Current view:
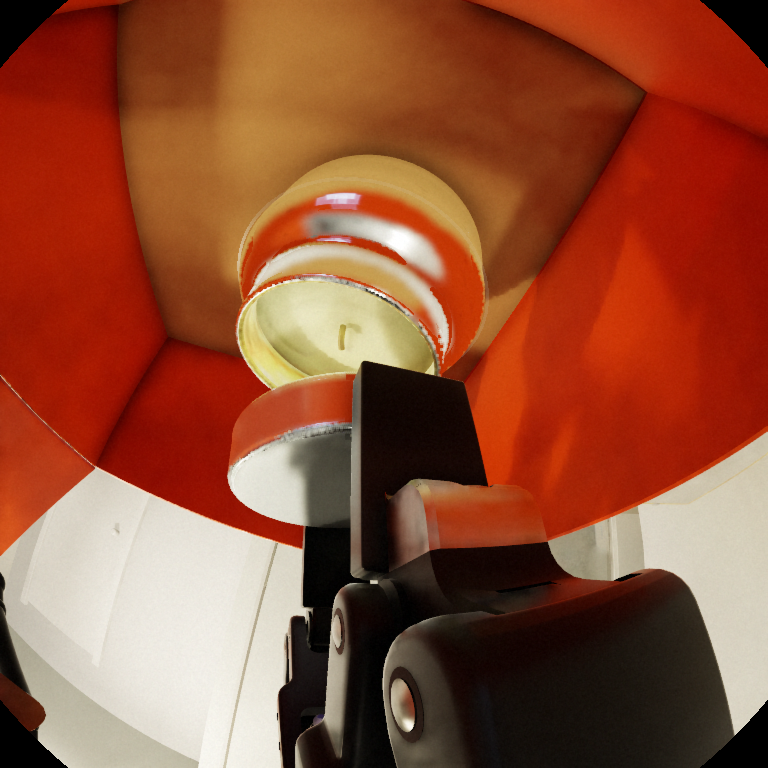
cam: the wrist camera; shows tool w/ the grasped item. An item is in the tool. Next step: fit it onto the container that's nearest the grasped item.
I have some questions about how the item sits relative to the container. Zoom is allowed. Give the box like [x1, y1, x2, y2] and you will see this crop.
[140, 110, 540, 510]
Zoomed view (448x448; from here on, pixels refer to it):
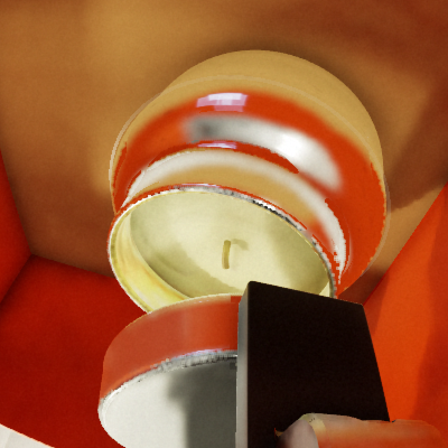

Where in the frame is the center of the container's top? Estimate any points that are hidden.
(216, 286)

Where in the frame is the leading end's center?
(235, 379)

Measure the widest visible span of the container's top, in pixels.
241 px

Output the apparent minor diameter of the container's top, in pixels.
153 px

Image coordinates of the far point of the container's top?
(204, 343)

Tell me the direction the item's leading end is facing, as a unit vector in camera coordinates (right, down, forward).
[-0.11, -0.76, 0.64]

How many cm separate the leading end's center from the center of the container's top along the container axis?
1.68 cm

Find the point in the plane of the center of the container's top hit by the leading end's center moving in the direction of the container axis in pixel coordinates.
(249, 323)

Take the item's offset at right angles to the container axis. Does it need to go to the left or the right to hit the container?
left

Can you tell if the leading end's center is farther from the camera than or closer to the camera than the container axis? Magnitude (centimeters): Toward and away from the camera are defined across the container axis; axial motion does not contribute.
Farther, 1.17 cm

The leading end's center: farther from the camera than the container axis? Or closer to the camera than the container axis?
Farther

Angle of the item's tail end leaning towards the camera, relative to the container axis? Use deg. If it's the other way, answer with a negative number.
+7

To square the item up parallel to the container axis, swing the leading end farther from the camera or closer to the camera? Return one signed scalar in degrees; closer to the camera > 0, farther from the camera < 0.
+7
